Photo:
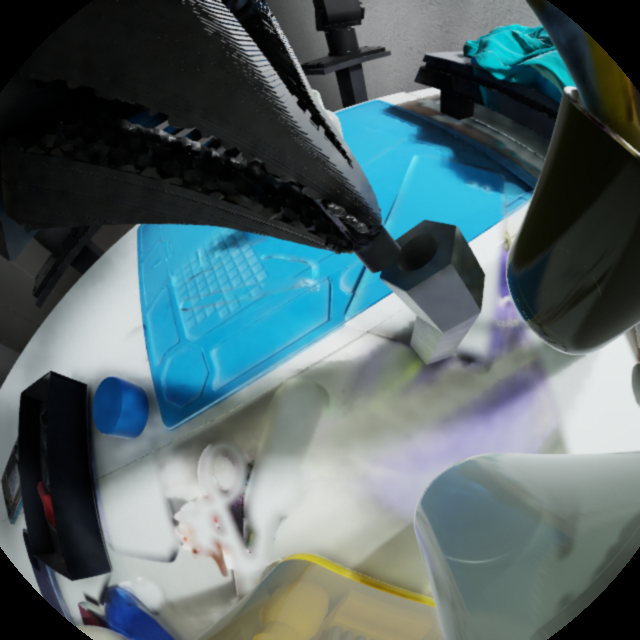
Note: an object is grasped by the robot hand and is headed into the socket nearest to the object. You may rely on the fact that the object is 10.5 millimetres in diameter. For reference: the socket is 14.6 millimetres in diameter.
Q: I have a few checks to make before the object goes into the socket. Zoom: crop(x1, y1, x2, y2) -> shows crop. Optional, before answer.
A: crop(320, 210, 490, 380)
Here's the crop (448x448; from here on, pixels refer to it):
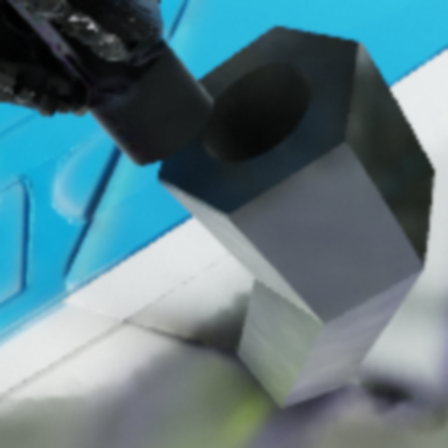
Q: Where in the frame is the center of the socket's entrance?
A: (255, 110)
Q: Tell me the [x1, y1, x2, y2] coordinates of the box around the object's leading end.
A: [131, 95, 213, 166]
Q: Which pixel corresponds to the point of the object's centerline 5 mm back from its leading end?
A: (142, 94)
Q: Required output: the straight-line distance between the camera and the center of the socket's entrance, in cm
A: 8.3 cm
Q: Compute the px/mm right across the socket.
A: 8.6
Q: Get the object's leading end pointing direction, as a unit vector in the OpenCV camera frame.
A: [0.68, 0.62, 0.39]
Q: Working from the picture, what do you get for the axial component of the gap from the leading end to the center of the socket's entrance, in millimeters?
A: 8.8
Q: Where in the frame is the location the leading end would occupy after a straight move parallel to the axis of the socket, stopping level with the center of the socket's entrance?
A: (218, 179)
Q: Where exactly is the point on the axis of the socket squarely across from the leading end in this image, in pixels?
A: (212, 59)
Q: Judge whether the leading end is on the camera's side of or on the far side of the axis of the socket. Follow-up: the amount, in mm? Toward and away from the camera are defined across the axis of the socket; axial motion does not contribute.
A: 5.0 mm to the camera's side
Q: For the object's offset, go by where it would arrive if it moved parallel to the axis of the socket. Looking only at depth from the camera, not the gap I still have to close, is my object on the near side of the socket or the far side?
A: It's on the near side.
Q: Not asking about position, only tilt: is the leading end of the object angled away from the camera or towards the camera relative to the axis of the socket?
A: towards
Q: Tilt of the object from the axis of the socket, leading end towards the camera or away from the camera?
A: towards
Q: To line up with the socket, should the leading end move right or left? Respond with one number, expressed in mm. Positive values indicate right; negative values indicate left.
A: 8.3
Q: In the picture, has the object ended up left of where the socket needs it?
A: Yes
